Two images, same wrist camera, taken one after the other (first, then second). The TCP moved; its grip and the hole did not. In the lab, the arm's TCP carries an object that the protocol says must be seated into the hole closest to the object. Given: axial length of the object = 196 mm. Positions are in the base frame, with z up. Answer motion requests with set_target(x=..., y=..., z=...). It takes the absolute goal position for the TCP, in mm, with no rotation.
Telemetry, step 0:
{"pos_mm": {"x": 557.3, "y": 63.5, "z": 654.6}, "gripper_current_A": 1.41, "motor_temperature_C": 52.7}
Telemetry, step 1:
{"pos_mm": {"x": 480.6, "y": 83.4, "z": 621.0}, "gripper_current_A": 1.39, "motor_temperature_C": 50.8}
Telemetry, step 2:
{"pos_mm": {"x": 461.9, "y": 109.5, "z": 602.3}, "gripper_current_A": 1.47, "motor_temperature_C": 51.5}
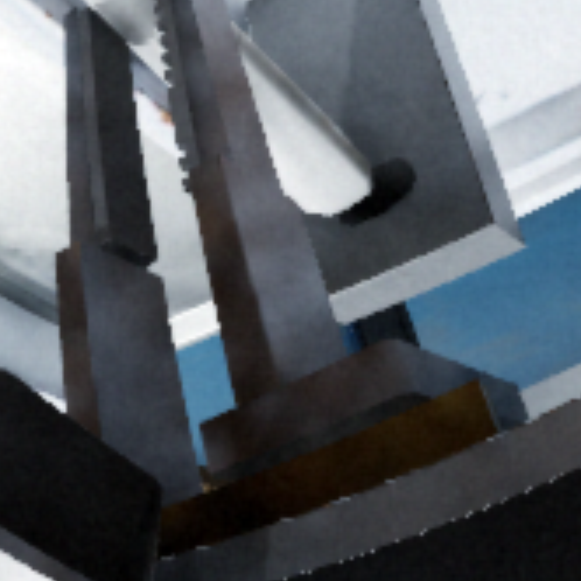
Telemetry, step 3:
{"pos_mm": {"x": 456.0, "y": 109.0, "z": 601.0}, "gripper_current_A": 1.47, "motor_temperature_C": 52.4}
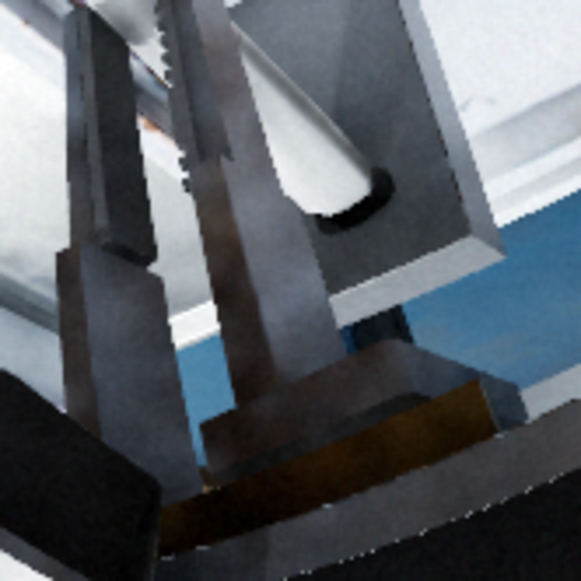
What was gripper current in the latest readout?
1.47 A
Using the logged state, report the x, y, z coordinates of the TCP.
{"x": 456.0, "y": 109.0, "z": 601.0}
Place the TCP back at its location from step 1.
set_target(x=480.6, y=83.4, z=621.0)
